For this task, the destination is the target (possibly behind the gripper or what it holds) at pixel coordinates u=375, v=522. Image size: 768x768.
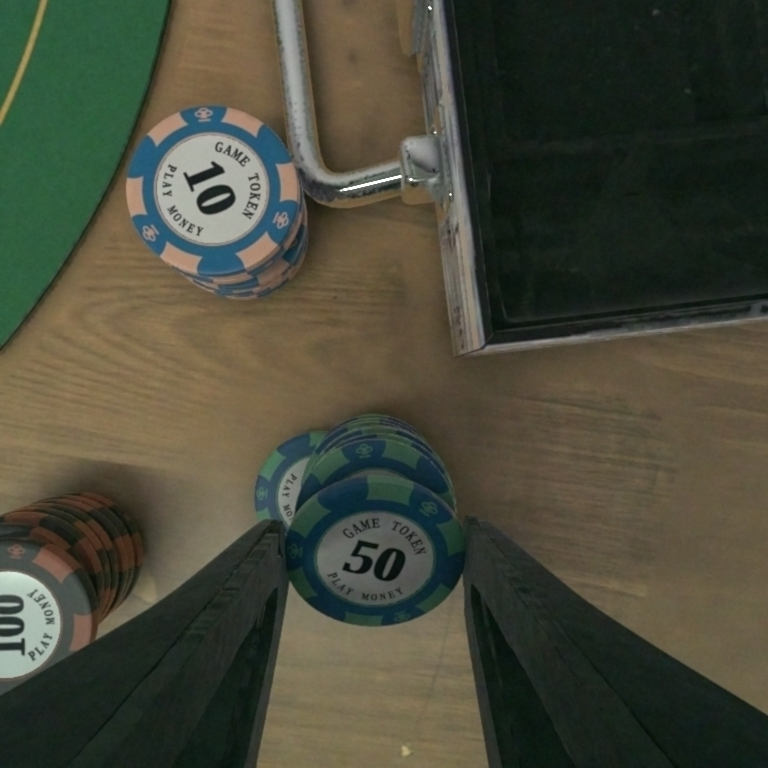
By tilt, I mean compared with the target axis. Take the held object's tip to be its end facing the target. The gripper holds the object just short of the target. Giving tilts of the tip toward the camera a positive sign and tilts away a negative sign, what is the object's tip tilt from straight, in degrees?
+20.0°

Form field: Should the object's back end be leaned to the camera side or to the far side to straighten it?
The back end should be leaned 20.0° to the camera side.

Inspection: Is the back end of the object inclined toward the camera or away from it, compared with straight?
The back end is inclined 20.0° away from the camera.

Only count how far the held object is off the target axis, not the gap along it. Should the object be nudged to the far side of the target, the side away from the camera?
No

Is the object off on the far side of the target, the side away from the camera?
Yes

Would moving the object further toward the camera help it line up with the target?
Yes
